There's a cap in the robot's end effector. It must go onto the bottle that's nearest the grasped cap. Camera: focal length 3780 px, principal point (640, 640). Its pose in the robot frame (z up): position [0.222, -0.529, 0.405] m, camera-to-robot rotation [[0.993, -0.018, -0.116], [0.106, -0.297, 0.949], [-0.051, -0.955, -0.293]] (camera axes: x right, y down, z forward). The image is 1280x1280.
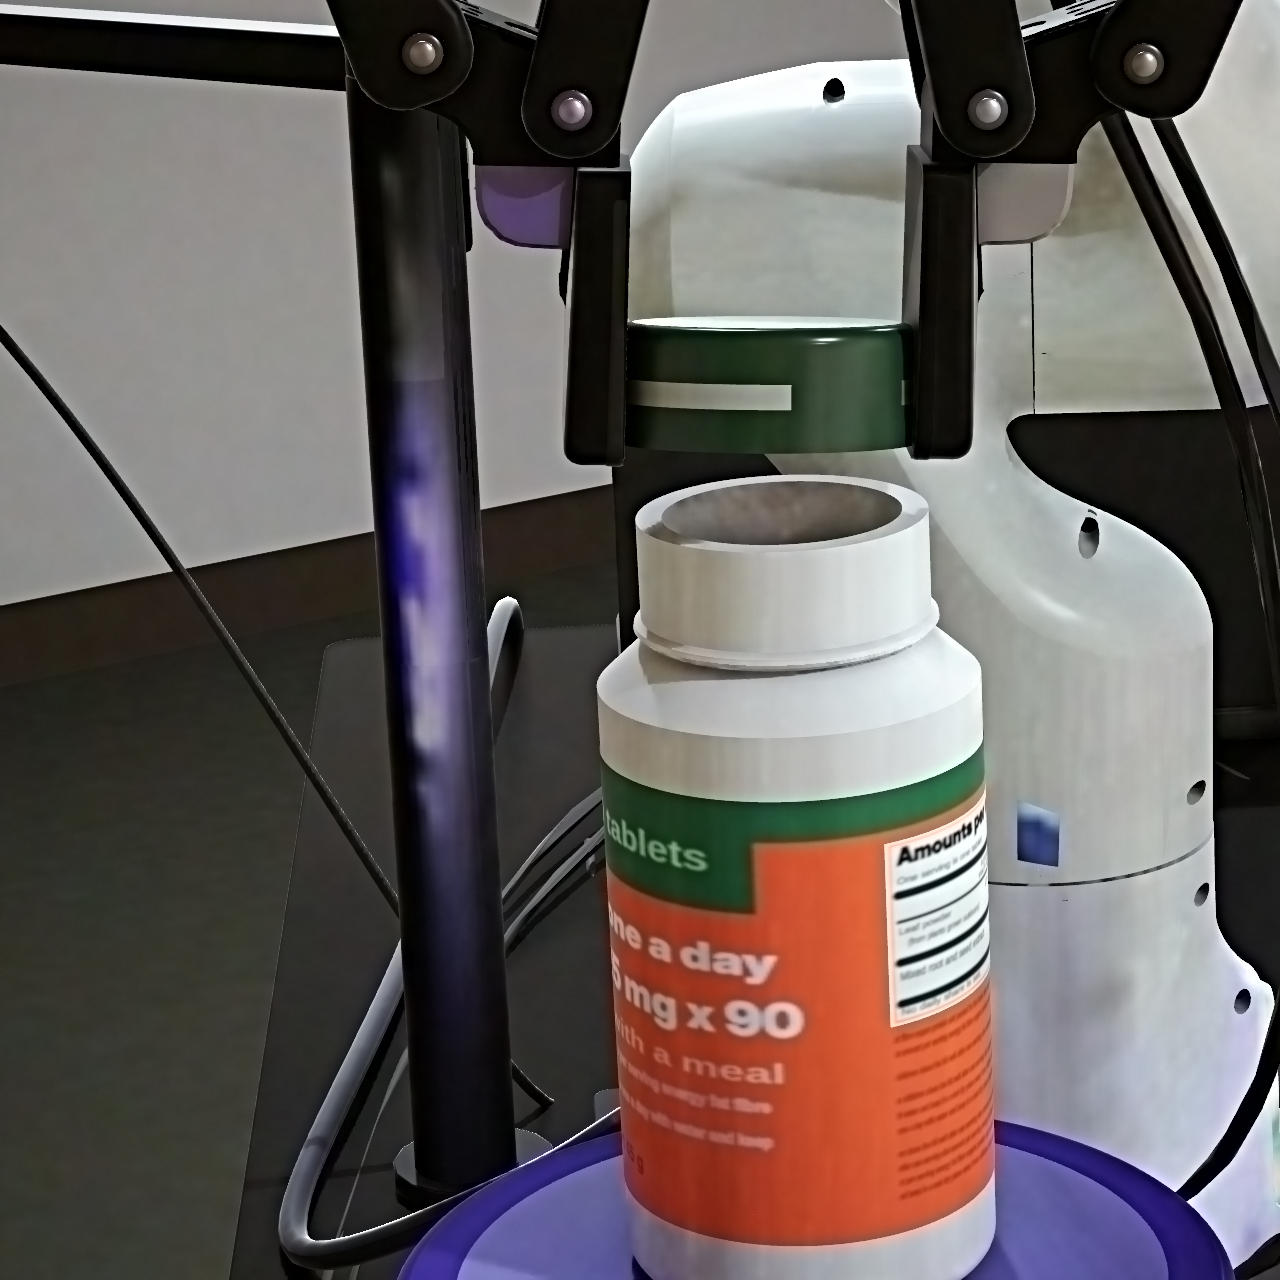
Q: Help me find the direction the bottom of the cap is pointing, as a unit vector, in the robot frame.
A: [-0.03, -0.17, -0.98]
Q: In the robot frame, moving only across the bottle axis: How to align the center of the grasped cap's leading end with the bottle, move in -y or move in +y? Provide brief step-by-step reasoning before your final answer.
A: Move right ≈ 1.6 mm, along [1.00, 0.08, 0.00]
Move away from the camera ≈ 3.5 mm, along [-0.08, 1.00, 0.00]
y: 1.6 × 0.08 + 3.5 × 1.0 = 3.6 mm
Final answer: +y
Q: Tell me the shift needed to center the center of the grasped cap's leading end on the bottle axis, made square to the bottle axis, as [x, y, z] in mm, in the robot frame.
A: [1.3, 3.6, 0.0]
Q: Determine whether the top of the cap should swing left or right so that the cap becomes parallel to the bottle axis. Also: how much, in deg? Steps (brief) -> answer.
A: Bottom at (765, 441)
10 mm back along its center line: (766, 362)
If it were straight, that would be at (762, 364)
The difference has a component of 3.8 px right
At about 7.92 px/mm, that's 3.8 / 7.92 = 0.5 mm
Its top leans asin(0.5 / 10) = 3° that way, so its bottom points left
Final answer: Left, 3°
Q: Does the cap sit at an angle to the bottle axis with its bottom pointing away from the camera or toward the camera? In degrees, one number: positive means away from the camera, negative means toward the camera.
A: -10
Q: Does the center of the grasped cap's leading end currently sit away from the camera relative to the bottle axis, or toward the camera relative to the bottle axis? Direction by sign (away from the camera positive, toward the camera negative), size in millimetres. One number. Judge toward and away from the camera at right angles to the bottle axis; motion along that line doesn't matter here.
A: -3.5
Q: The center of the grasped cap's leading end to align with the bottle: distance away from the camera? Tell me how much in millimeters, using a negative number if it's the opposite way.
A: 3.5
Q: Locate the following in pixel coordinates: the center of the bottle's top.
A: (781, 512)
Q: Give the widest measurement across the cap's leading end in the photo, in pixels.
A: 302 px
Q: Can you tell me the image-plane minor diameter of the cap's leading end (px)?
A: 23 px
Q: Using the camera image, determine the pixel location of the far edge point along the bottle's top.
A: (779, 474)
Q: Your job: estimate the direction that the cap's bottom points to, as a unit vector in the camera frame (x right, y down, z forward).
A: [0.00, 0.99, 0.13]
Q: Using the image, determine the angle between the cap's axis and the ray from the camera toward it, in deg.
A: 86°
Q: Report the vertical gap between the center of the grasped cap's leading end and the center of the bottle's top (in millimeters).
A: 10.3 mm
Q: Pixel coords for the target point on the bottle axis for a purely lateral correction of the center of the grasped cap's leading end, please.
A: (778, 434)
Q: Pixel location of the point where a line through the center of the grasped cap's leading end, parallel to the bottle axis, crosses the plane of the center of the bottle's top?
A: (769, 519)
